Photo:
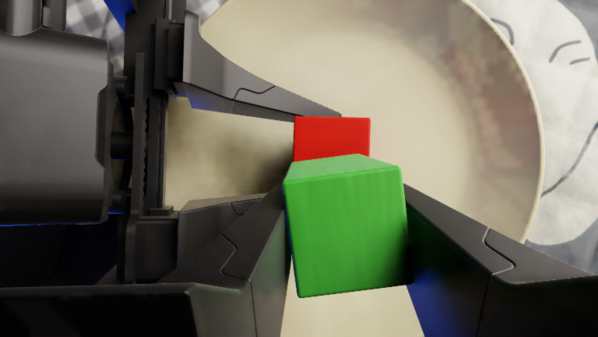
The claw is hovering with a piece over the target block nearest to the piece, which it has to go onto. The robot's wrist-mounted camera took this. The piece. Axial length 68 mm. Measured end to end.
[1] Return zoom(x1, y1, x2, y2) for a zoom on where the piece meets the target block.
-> zoom(190, 0, 490, 300)
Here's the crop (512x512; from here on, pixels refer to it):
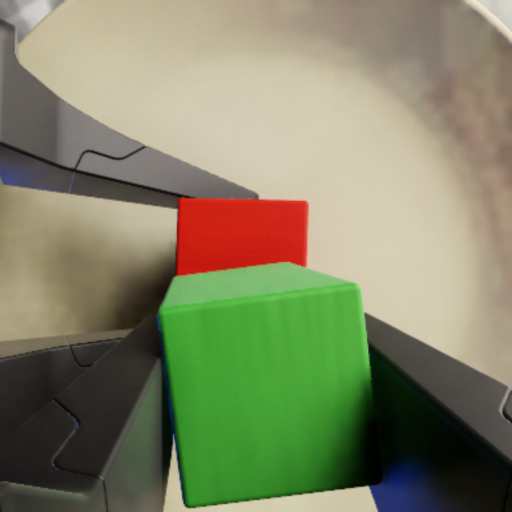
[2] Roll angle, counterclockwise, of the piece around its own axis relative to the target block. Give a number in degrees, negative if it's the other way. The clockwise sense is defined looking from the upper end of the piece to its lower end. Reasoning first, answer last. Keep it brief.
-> Across its lower end, its midline runs from [179, 335] to [296, 320]
Matched to the target block, that would run from [179, 326] to [296, 329]
So it's rolled about 9° counterclockwise
So: 9
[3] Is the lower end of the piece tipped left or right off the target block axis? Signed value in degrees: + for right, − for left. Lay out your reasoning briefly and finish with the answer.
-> Lower end at [237, 328]
50 mm back along its center line: [258, 371]
If it were straight, that would be at [225, 345]
The difference has a component of 32.8 px right
At about 6.19 px/mm, that's 32.8 / 6.19 = 5.3 mm
Its upper end leans asin(5.3 / 50) = 6° that way, so its lower end points left
So: -6
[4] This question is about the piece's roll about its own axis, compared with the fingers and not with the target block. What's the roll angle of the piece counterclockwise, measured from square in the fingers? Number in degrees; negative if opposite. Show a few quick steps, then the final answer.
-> Across its lower end, its midline runs from [179, 335] to [296, 320]
Square in the fingers, that would run from [179, 329] to [296, 326]
So it's rolled about 6° counterclockwise
So: 6
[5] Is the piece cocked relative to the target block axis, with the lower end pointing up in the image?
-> yes
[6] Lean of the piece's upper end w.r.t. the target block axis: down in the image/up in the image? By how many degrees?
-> 5° down
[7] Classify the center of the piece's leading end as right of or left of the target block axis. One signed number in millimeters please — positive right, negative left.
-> -0.4
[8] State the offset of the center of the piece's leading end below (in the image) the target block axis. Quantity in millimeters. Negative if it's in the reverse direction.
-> 15.2
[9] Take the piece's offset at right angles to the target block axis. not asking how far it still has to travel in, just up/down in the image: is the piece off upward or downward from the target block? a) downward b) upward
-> a
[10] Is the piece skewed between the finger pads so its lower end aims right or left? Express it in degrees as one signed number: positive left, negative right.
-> 0
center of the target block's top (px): [240, 264]
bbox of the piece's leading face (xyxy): [171, 261, 303, 393]
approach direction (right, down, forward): [0.12, 0.00, 0.99]
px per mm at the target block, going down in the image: 4.1
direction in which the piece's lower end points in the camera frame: [0.01, -0.08, 1.00]
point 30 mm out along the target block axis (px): [234, 258]
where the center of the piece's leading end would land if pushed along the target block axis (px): [238, 327]
